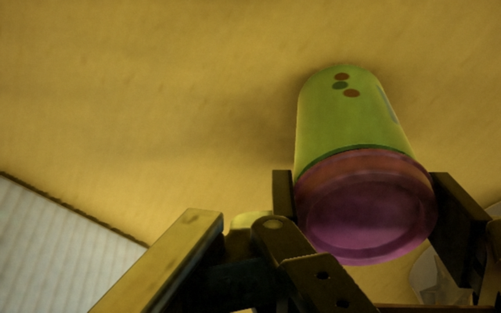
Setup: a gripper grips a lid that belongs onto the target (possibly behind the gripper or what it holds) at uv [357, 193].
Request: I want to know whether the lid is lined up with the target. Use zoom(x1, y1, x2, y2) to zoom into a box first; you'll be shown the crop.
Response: zoom(150, 53, 410, 313)
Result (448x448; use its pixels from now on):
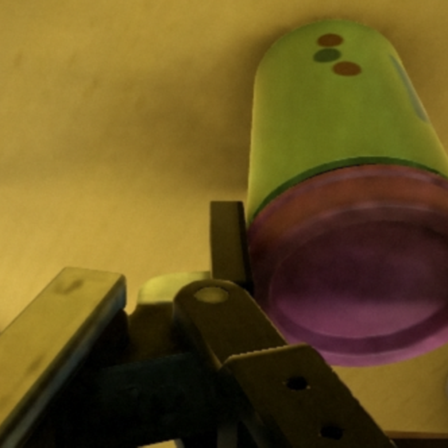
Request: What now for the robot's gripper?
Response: Move the lid 1.8 mm towards the camera. Then push it straight on.
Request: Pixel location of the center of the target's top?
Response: (357, 241)
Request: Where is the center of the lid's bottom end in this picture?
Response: (361, 258)
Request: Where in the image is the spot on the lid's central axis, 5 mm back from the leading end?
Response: (365, 277)
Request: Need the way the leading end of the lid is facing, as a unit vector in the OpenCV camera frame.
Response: [0.02, -0.65, 0.76]
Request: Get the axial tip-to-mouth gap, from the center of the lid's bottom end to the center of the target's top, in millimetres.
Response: 2.9
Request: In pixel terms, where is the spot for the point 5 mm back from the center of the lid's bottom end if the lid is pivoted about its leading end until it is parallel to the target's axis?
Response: (365, 277)
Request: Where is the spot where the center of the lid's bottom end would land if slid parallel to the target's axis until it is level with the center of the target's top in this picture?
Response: (359, 247)
